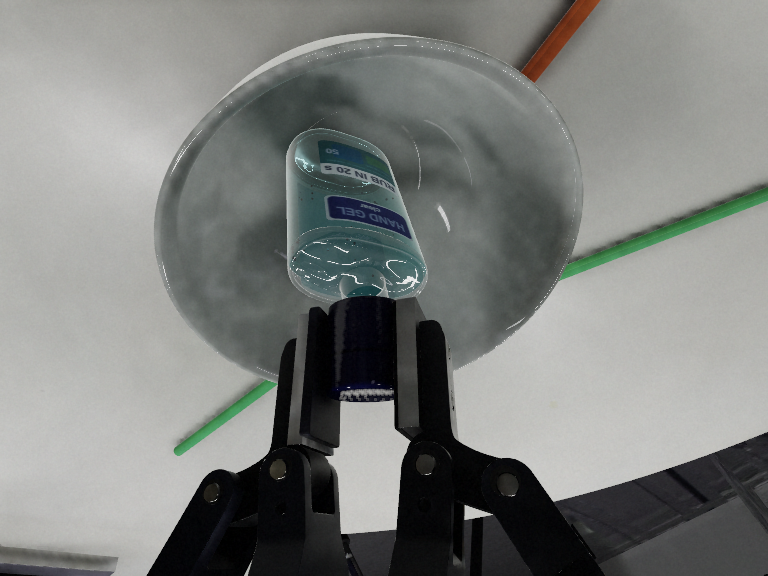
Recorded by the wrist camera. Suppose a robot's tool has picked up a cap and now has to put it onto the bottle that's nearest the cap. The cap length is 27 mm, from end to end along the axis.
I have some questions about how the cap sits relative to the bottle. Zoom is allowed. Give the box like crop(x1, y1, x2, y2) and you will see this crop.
crop(260, 220, 470, 430)
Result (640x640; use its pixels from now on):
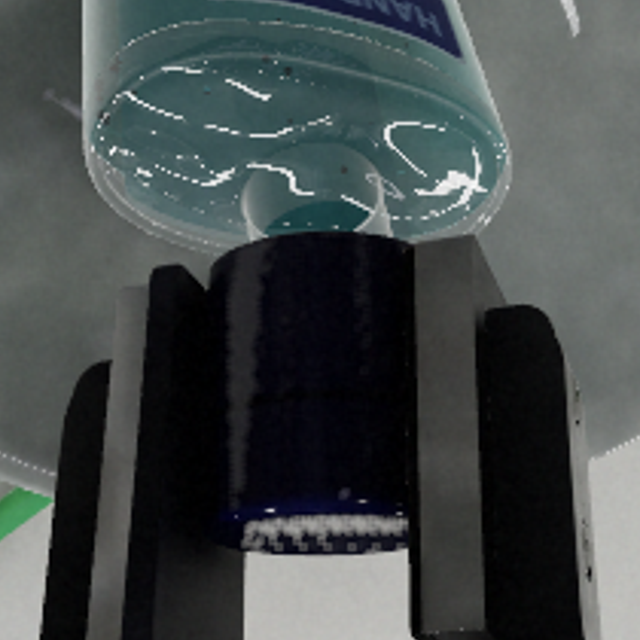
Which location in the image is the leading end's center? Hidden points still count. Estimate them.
[326, 273]
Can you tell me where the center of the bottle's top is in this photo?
[310, 196]
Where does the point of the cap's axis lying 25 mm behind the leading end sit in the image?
[329, 520]
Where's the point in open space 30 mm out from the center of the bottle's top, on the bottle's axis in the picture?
[350, 406]
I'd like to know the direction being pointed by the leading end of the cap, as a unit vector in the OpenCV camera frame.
[-0.02, -0.92, 0.39]
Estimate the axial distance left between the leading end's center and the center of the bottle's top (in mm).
14 mm
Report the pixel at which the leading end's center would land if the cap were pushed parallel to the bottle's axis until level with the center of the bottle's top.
[309, 180]
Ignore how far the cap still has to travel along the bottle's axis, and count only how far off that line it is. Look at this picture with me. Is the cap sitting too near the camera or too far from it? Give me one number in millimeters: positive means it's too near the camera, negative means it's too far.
+2 mm
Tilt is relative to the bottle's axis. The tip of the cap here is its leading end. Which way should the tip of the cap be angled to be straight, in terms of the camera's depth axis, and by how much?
Away from the camera, 23.8°
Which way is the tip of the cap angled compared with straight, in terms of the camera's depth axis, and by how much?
Toward the camera, 23.8°
